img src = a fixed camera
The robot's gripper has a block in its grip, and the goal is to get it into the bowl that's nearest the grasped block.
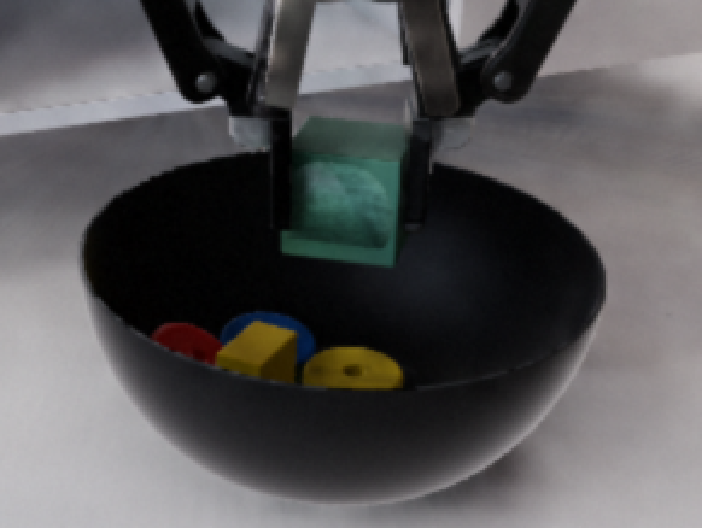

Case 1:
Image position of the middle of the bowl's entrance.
[338, 249]
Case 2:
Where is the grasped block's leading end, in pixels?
[347, 241]
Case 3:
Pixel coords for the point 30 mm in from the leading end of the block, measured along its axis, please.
[352, 155]
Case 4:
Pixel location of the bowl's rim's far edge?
[347, 150]
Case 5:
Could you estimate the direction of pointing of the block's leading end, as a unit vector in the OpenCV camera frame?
[0.03, 0.84, 0.54]
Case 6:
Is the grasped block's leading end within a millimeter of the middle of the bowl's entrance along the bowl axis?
no
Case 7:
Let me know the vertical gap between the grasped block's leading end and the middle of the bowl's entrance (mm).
3.8 mm
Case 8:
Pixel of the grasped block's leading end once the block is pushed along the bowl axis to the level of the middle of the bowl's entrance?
[347, 251]
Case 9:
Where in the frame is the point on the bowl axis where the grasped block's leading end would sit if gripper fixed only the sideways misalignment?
[339, 239]
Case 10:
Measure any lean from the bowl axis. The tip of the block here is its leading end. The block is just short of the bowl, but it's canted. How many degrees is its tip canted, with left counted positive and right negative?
-2°
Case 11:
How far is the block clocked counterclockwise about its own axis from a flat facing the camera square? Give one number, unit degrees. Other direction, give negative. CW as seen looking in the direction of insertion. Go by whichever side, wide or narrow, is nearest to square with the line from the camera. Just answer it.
-12
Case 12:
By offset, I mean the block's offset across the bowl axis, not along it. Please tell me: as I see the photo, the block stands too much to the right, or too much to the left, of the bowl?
Too much to the right
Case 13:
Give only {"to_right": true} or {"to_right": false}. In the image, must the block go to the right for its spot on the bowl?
{"to_right": false}
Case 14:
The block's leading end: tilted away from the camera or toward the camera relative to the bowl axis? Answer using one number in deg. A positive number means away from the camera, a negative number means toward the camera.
0
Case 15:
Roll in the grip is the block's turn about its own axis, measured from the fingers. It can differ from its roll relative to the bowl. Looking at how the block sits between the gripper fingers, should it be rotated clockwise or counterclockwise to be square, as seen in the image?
Counterclockwise
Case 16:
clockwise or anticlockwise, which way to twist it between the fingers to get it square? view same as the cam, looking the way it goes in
anticlockwise
